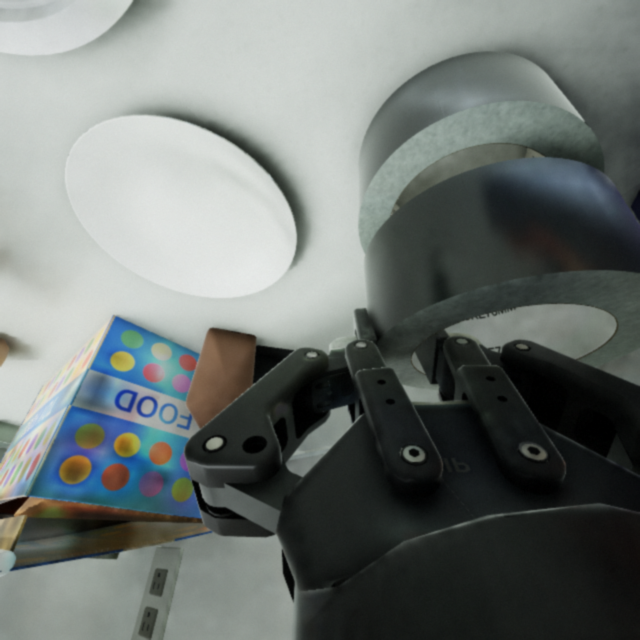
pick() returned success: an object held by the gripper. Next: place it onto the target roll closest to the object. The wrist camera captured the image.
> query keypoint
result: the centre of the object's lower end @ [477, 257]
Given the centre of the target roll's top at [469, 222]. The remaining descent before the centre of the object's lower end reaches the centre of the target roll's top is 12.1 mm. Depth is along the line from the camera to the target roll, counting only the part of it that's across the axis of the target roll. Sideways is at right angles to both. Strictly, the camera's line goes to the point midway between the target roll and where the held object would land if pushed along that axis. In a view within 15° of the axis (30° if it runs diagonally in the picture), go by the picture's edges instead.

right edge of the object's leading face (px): [618, 213]
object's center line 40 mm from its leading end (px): [497, 328]
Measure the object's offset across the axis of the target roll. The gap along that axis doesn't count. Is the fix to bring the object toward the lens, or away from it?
Toward the lens, 13.4 mm.
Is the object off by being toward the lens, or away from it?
Away from the lens, 13.4 mm.
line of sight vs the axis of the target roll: 42.6°
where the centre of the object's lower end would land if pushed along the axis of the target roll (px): [472, 241]
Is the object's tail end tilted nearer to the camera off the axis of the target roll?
no
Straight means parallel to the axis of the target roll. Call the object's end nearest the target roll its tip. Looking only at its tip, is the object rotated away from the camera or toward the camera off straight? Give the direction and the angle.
Toward the camera, 6.8°
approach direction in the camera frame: [0.05, -0.82, 0.57]
